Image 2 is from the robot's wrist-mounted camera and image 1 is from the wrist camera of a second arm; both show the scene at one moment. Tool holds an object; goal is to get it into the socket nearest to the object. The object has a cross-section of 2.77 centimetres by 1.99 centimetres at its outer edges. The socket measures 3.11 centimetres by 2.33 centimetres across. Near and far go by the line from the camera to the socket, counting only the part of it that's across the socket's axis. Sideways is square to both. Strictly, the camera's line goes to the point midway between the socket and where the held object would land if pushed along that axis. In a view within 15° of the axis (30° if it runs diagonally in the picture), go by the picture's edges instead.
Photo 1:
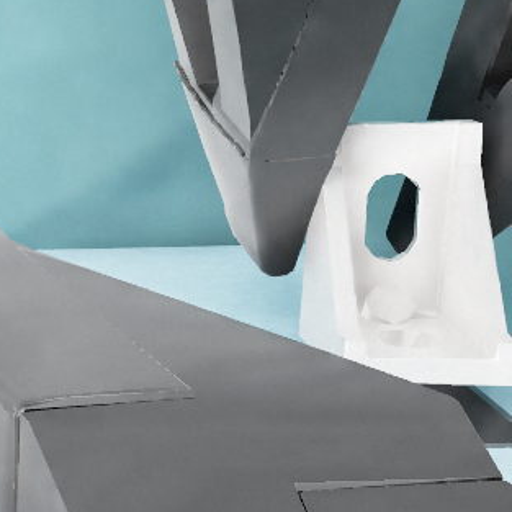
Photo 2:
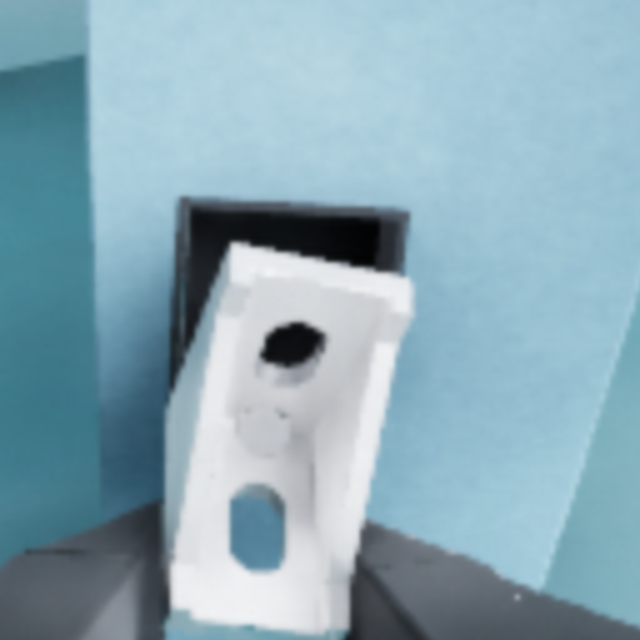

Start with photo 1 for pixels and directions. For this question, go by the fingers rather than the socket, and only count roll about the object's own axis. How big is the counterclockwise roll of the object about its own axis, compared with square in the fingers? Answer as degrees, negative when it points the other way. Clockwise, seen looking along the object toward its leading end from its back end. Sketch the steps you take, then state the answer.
Across its leading end, its midline runs from x=316, y=358 to x=489, y=359
Square in the fingers, that would run from x=322, y=362 to x=481, y=355
So it's rolled about 14° clockwise
Answer: -14
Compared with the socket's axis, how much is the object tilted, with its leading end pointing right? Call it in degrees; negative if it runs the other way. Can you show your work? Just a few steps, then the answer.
Leading end at x=402, y=358
20 mm back along its center line: x=415, y=195
If it were straight, that would be at x=426, y=199
The difference has a component of 12.3 px left
At about 9.19 px/mm, that's 12.3 / 9.19 = 1.3 mm
Its back end leans asin(1.3 / 20) = 4° that way, so its leading end points right
Answer: 4
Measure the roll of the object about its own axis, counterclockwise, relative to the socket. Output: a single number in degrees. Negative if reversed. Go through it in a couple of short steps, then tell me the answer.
Across its leading end, its midline runs from x=316, y=358 to x=489, y=359
Matched to the socket, that would run from x=321, y=361 to x=483, y=356
So it's rolled about 11° clockwise
Answer: -11
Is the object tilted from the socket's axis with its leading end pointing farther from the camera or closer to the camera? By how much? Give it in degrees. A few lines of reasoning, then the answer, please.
If it were straight, the object would be seen about 72° from end-on
It's seen about 78° from end-on
Its back end leans 78 - 72 = 6° farther from the camera, so its leading end points closer to the camera
Answer: 6° closer
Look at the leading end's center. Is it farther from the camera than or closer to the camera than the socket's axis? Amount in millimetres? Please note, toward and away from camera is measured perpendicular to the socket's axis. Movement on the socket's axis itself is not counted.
2.4 mm closer
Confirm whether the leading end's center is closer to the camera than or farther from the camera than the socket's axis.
Closer
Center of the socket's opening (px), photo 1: x=387, y=396
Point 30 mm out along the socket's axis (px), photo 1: x=422, y=160
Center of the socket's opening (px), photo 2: x=283, y=324
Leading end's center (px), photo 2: x=284, y=345
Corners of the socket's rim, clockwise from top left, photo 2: x=180, y=207, x=405, y=220, x=372, y=426, x=176, y=417
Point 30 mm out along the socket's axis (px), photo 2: x=281, y=541
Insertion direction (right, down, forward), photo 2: [-0.02, -0.75, 0.67]
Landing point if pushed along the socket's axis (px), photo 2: x=285, y=307
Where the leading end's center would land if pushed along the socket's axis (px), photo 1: x=395, y=404
